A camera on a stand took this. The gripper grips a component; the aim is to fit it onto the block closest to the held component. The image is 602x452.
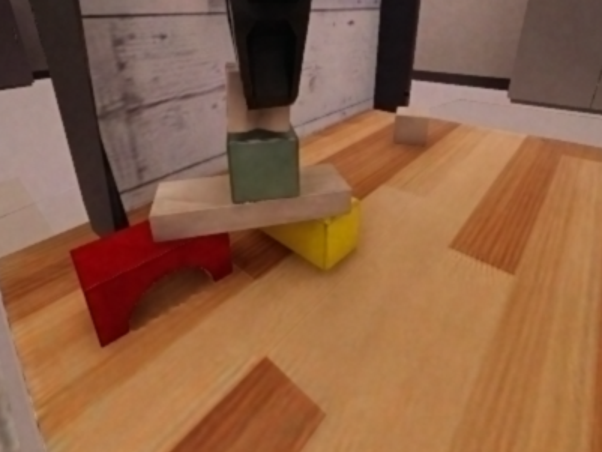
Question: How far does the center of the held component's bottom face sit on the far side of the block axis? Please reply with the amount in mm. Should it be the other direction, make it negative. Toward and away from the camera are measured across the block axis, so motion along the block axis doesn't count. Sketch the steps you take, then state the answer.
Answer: Bottom at (256,123), block at (260,128)
Gap along the axis ≈ 3.2 mm
Pushed straight on, it lands at (256,130)
Its miss has a component of 1.9 px towards the camera
Scale that way ≈ 0.75 px/mm
Offset = 1.9 / 0.75 = 2.5 mm
Final answer: -2.5
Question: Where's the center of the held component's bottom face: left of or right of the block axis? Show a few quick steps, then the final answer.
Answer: Bottom at (256,123), block at (260,128)
Gap along the axis ≈ 3.2 mm
Pushed straight on, it lands at (256,130)
Its miss has a component of 4.0 px left
Scale that way ≈ 2.28 px/mm
Offset = 4.0 / 2.28 = 1.8 mm
Final answer: Left
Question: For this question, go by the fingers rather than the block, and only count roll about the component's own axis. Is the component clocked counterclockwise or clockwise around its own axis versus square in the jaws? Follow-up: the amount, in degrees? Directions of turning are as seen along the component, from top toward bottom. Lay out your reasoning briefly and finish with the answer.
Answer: Across its bottom, its midline runs from (227,124) to (284,122)
Square in the fingers, that would run from (227,124) to (284,122)
So it's rolled about 0°
Final answer: 0°
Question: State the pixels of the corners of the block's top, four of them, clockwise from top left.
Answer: (227,120), (288,116), (299,137), (225,142)
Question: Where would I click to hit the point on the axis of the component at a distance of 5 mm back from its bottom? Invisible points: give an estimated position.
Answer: (256,112)
